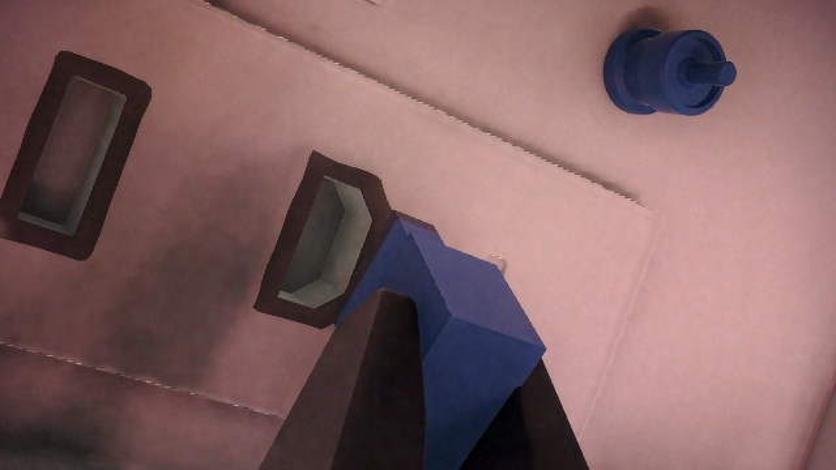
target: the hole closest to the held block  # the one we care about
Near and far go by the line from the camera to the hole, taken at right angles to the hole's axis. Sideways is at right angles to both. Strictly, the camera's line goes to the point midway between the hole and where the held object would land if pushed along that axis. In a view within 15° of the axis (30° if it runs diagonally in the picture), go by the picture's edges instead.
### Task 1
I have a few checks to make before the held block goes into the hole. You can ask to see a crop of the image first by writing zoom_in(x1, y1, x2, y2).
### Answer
zoom_in(230, 100, 560, 430)
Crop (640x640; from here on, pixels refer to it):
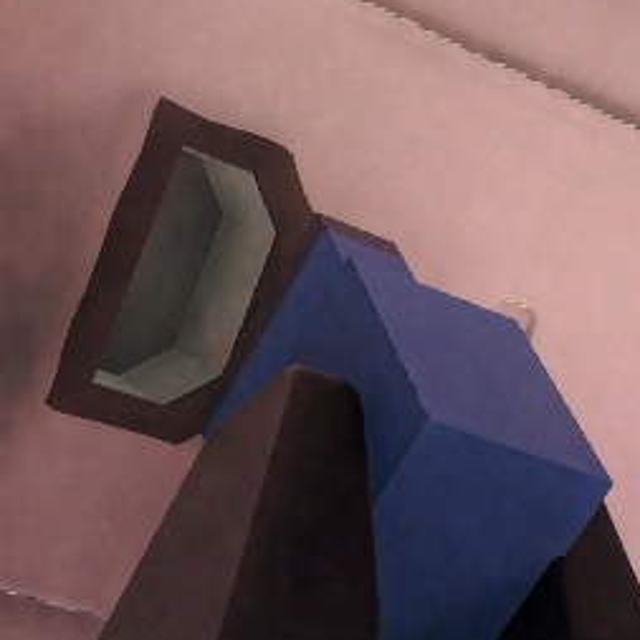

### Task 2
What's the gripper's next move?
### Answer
Tilt the held block's rear end 23° toward the top of the picture, pivoting on its leading end. Then slide it straight in.
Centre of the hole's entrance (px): (196, 285)
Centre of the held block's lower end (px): (307, 335)
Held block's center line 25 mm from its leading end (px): (413, 580)
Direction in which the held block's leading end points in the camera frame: [-0.26, -0.50, 0.83]
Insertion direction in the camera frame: [-0.44, -0.15, 0.89]
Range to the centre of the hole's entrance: 14.3 cm
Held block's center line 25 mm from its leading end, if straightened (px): (498, 423)
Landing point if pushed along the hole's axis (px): (202, 287)
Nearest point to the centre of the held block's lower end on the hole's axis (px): (300, 333)
